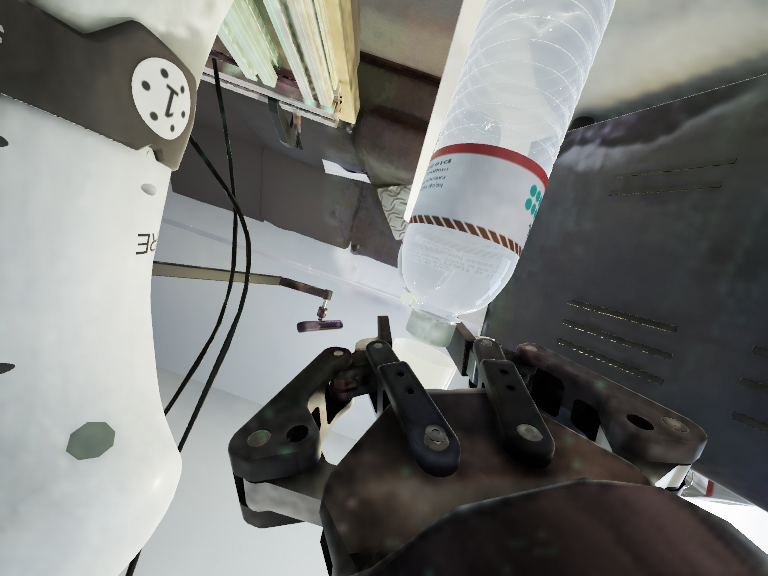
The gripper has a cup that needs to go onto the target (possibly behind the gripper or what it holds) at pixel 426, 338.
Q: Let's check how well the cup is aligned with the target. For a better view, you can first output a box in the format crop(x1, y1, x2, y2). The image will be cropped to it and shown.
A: crop(380, 300, 480, 400)
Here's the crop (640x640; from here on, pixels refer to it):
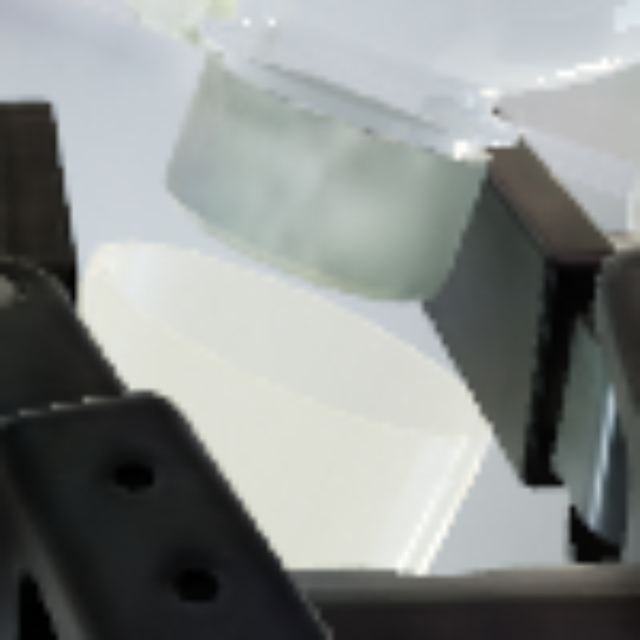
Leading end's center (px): (289, 331)
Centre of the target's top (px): (296, 245)
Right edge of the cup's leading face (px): (494, 421)
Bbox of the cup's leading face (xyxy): [91, 239, 494, 441]
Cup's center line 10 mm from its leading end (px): (250, 429)
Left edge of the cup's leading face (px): (95, 245)
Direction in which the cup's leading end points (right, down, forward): [0.35, -0.93, -0.07]
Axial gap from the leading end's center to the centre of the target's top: 0.77 cm
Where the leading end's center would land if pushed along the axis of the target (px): (317, 254)
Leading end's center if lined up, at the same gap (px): (268, 322)

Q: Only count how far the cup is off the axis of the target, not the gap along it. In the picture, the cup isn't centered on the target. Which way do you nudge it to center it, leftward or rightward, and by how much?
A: Leftward, 2.0 mm

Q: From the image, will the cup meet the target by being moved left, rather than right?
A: Yes

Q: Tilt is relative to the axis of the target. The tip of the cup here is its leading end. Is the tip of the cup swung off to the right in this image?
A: Yes.

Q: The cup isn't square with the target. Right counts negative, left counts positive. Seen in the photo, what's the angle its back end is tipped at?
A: 2°

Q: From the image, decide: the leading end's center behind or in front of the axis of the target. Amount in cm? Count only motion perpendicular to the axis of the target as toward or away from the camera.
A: Unclear from this view: somewhere between 0.50 cm in front and 0.70 cm behind. I'd look again from closer, or from another side.
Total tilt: 2°
